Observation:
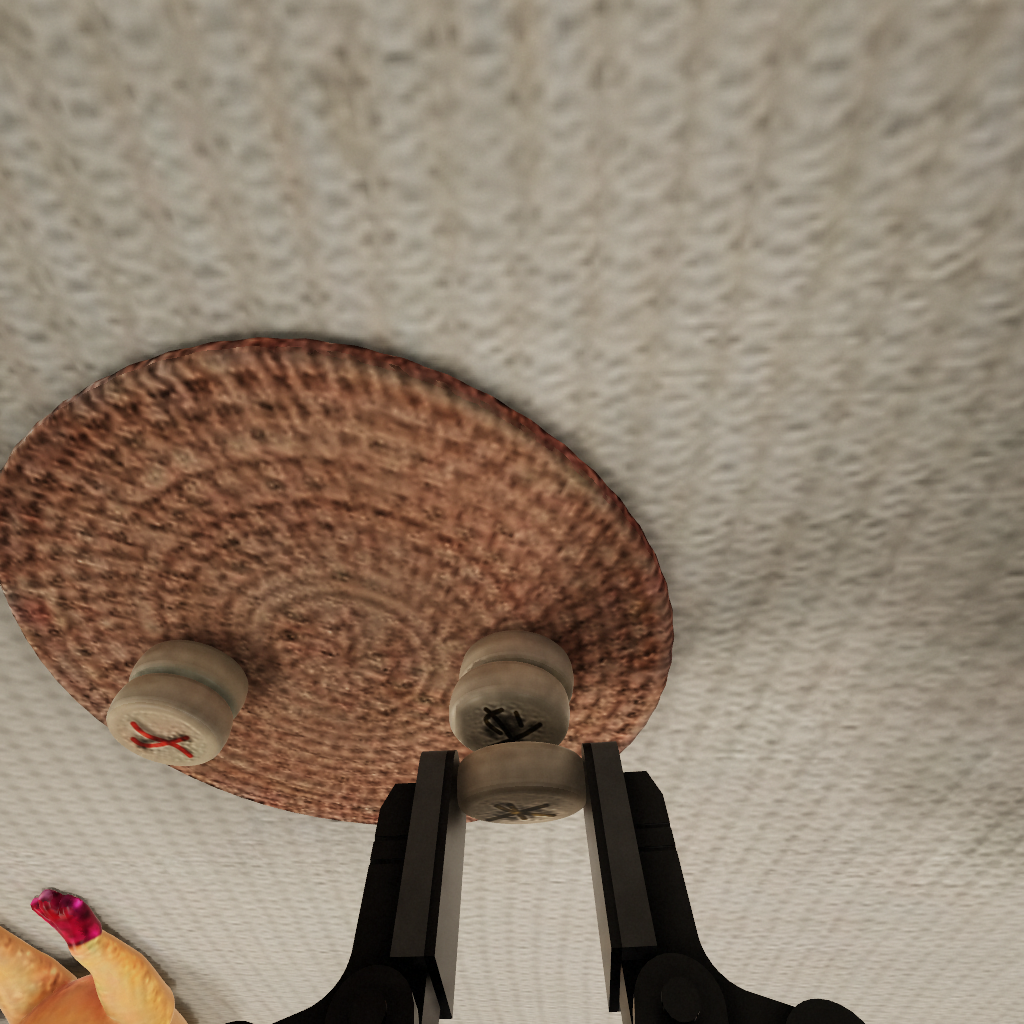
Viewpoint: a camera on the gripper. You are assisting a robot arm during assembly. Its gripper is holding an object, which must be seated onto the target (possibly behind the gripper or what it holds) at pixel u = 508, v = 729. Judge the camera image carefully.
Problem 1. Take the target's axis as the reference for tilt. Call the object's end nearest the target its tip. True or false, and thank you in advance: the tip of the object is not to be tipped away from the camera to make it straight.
False

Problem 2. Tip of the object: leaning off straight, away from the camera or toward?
Toward

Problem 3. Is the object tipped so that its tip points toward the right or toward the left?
Its tip points toward the left.

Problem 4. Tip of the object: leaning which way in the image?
Left

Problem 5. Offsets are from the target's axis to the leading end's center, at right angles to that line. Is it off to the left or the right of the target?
right

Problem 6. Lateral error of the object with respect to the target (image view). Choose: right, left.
Right

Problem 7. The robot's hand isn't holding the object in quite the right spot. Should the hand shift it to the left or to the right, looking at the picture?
It should shift it to the left.
